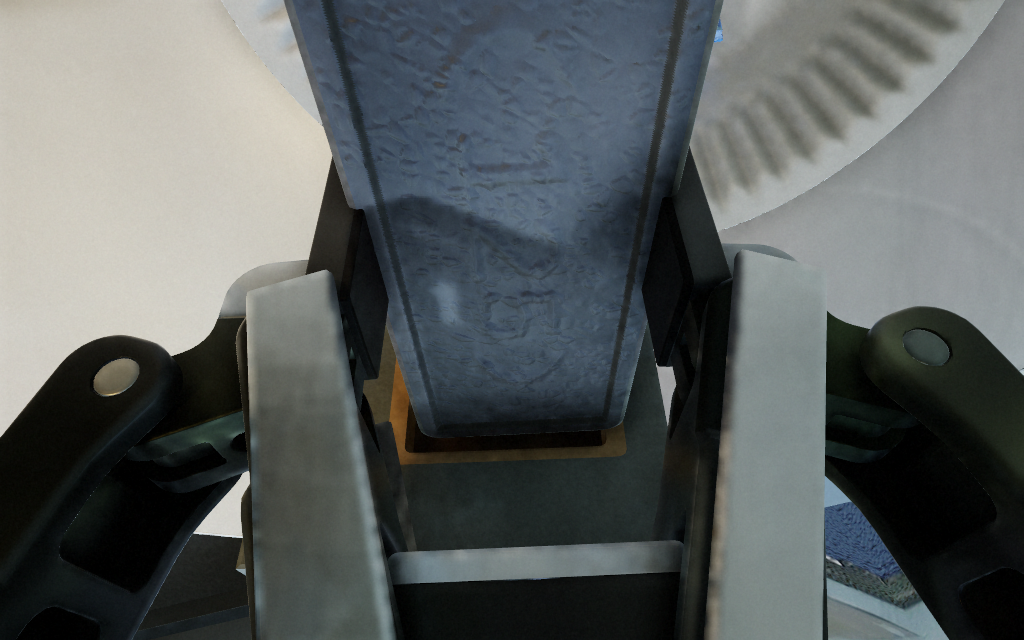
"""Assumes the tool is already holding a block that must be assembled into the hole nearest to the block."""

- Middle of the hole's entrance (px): (504, 393)
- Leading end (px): (519, 383)
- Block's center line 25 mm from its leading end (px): (517, 327)
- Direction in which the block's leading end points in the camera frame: [0.03, 0.61, 0.79]
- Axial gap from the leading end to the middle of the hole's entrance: 2.1 mm
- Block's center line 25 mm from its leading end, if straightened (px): (514, 329)
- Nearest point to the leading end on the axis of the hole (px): (504, 389)
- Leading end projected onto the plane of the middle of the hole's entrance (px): (519, 387)
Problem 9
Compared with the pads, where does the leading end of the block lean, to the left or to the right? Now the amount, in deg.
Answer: 1° right
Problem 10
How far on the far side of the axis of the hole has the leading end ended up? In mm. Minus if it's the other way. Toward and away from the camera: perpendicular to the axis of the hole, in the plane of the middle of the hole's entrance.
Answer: +1.4
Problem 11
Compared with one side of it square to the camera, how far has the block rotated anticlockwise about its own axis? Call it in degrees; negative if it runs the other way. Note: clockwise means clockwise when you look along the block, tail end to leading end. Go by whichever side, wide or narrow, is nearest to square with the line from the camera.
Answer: +1
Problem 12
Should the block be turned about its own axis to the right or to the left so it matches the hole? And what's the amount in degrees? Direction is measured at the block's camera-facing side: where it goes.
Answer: 1° left
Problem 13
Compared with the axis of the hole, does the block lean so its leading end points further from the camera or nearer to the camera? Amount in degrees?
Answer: 1° nearer
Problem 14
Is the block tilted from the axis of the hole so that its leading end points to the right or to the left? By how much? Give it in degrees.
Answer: 1° left
